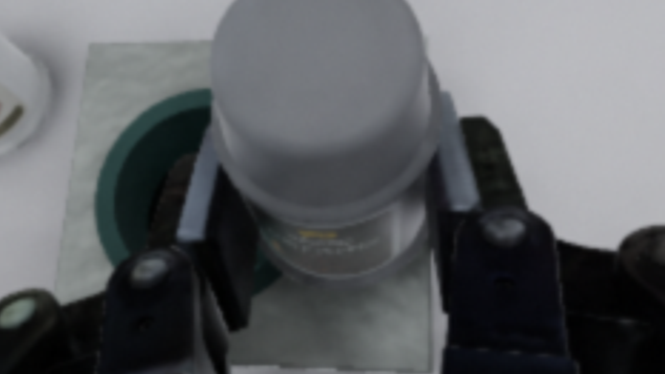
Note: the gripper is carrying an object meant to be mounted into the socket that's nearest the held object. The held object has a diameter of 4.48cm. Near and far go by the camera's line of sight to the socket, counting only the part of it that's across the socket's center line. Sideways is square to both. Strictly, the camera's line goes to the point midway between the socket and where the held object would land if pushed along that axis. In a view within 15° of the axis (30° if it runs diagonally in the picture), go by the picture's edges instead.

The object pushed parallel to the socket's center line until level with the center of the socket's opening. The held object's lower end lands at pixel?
x=340, y=204

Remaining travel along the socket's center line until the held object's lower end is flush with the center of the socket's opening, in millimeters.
6 mm

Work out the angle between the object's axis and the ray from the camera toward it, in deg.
17°

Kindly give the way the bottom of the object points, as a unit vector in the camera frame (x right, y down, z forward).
[0.14, 0.28, 0.95]

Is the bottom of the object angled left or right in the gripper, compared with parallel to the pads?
left

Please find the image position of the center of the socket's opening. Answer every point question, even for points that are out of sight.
x=204, y=193

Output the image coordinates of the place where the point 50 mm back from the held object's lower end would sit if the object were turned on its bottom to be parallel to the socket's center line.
x=327, y=112

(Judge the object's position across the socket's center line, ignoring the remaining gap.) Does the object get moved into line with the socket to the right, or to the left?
left

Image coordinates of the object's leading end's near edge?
x=386, y=280

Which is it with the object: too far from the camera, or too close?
Too close to the camera, 20 mm.

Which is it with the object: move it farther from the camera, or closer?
Move it farther from the camera, 20 mm.

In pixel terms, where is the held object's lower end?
x=339, y=198
